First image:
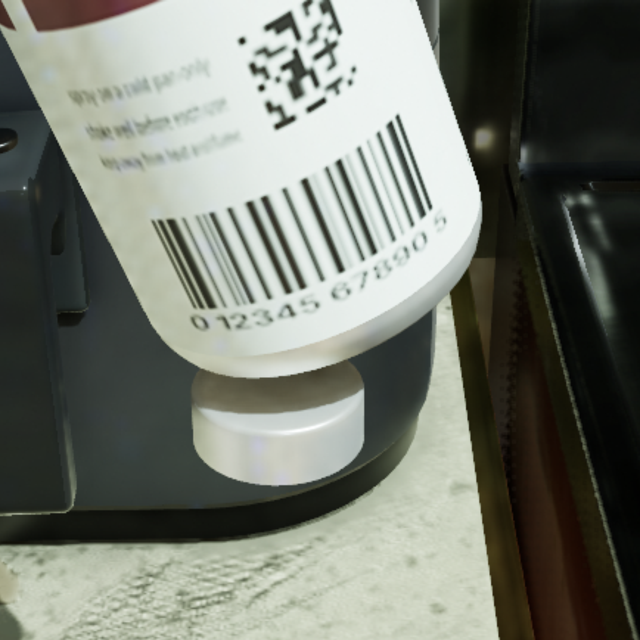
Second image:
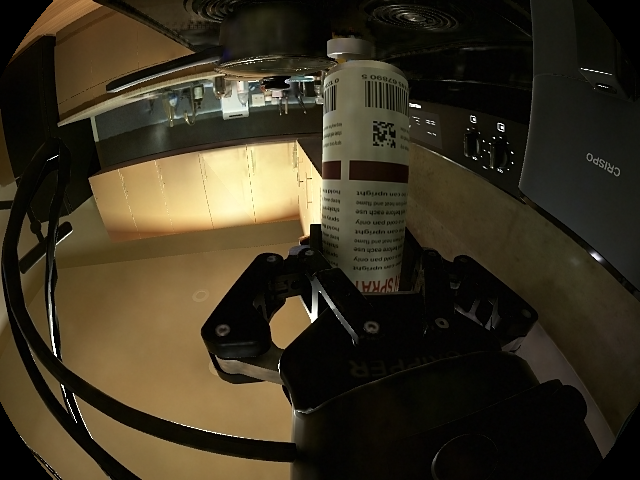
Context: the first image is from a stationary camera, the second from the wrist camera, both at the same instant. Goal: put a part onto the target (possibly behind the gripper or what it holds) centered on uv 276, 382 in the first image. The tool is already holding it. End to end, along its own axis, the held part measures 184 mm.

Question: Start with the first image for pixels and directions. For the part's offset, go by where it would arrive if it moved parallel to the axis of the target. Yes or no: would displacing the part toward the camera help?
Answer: Yes
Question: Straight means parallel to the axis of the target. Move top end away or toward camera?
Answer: away
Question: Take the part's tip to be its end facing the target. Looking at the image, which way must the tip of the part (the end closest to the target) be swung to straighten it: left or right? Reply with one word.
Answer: left
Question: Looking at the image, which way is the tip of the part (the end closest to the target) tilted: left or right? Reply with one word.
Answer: right
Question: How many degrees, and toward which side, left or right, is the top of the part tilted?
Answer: 19 degrees, left
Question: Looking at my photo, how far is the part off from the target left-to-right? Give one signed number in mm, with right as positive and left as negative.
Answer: +6.7 mm
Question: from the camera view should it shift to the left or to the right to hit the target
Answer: to the left
